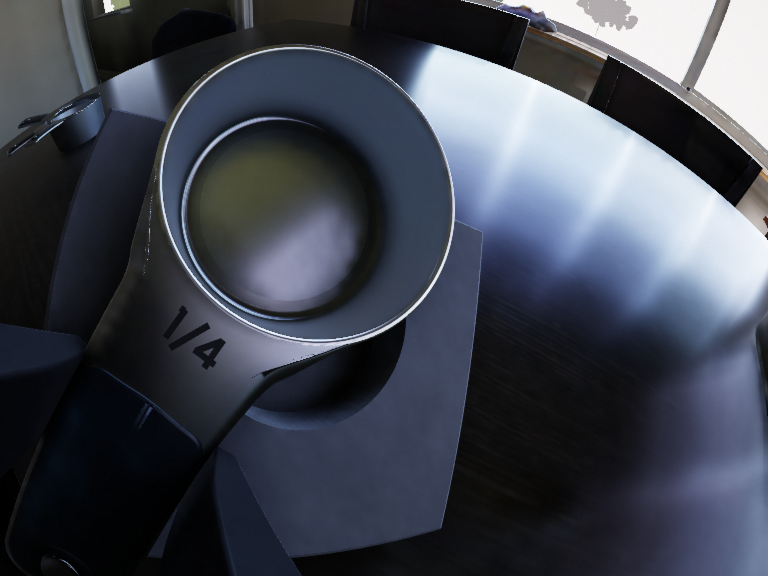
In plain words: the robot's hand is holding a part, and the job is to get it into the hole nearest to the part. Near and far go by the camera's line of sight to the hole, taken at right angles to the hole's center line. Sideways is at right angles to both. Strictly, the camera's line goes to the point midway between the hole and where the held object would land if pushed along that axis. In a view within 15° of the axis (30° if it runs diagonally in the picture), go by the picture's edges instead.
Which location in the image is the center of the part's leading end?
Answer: [288, 210]

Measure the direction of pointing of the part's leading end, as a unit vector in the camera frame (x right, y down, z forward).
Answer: [-0.52, 0.04, 0.85]

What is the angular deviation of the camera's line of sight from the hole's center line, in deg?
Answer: 19.4°

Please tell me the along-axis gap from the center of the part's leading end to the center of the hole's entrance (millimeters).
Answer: 2.3 mm

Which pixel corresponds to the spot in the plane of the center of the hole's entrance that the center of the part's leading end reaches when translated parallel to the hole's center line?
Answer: [286, 213]

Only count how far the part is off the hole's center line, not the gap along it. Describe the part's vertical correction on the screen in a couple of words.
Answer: Move it down

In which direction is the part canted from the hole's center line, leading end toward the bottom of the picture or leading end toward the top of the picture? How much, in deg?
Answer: up, 0.8°

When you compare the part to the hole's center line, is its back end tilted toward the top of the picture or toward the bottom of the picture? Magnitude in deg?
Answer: down, 0.8°
